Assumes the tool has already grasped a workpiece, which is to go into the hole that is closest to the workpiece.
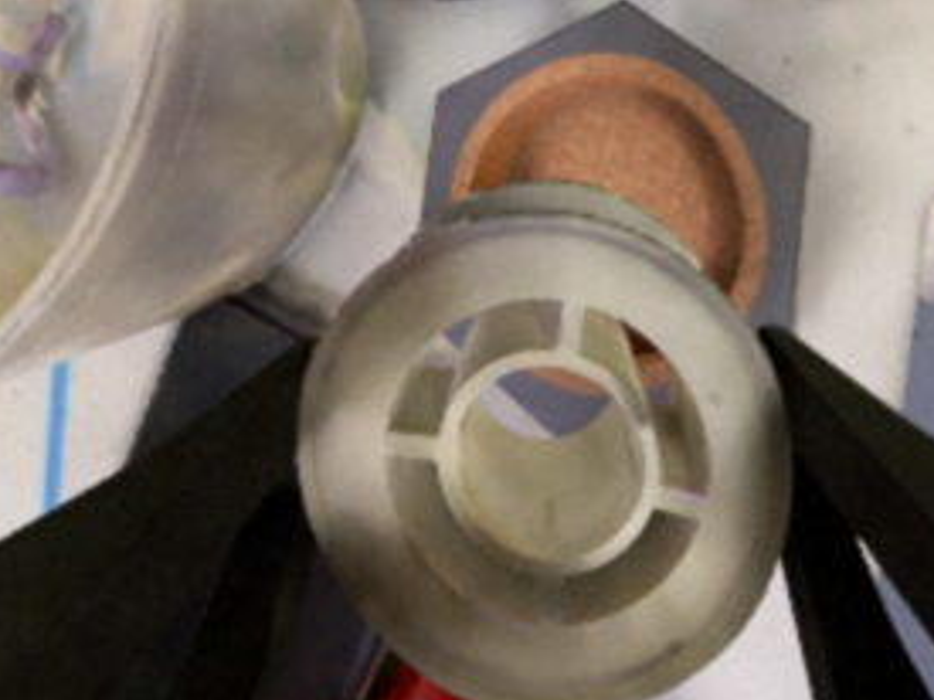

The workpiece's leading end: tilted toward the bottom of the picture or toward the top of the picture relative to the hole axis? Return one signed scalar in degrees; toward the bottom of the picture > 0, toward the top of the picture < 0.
-11
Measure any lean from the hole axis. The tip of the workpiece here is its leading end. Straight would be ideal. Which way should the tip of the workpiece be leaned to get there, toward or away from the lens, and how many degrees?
Toward the lens, 16°
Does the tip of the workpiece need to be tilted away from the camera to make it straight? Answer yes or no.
no
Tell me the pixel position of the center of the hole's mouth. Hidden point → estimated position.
(597, 219)
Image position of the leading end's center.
(547, 372)
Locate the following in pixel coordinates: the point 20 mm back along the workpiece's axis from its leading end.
(545, 420)
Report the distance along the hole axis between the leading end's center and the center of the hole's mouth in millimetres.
Can't tell exactly at this size: roughly 25 to 43 mm. A closer look would settle it.
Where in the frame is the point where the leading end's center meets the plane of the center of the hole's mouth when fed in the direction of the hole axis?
(613, 335)
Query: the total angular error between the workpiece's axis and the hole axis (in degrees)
20
